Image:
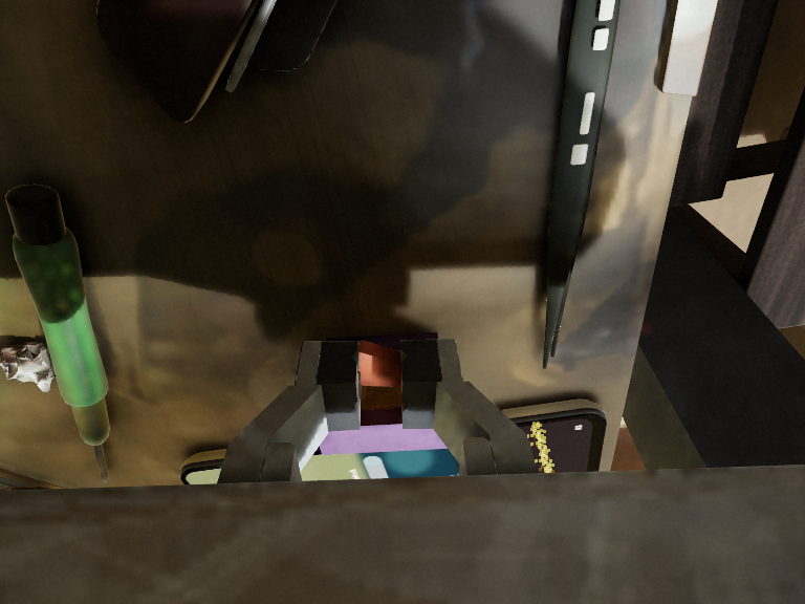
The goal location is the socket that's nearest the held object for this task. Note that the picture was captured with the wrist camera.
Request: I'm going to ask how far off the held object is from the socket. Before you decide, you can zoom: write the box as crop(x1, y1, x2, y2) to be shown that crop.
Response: crop(300, 330, 440, 470)
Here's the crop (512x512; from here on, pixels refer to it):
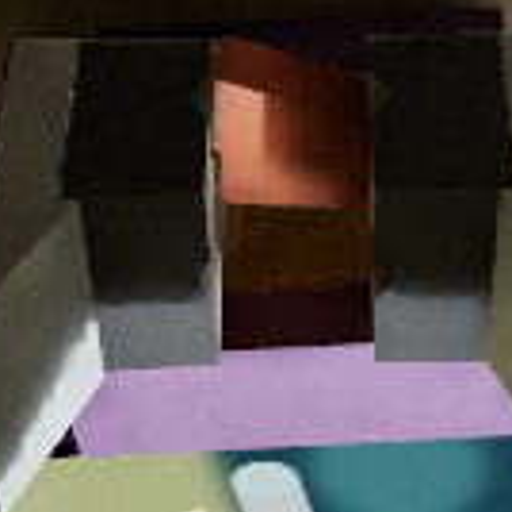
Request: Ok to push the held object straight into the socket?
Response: No. Turn the held object 7° anticlockwise, as seen from its rear end. Shift the held object 1.9 mm toward the viewer. Then guide it straight in.
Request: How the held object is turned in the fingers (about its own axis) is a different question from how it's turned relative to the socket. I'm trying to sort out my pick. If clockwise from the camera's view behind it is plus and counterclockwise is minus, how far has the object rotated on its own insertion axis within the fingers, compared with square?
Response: 8°
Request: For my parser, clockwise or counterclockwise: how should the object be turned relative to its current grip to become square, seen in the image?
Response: counterclockwise
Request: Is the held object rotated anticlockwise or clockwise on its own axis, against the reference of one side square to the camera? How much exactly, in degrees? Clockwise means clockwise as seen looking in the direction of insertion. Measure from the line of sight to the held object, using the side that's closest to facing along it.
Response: Clockwise, 13°
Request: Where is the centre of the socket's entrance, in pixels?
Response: (324, 219)
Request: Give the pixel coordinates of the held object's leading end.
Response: (298, 183)
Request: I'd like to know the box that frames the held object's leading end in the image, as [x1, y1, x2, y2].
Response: [217, 152, 379, 216]
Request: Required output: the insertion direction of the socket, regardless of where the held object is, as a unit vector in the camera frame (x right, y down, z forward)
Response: [0.05, 0.75, 0.66]
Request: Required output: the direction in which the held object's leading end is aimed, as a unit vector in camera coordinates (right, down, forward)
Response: [0.06, 0.75, 0.65]
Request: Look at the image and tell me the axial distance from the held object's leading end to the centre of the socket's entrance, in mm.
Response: 2.3 mm
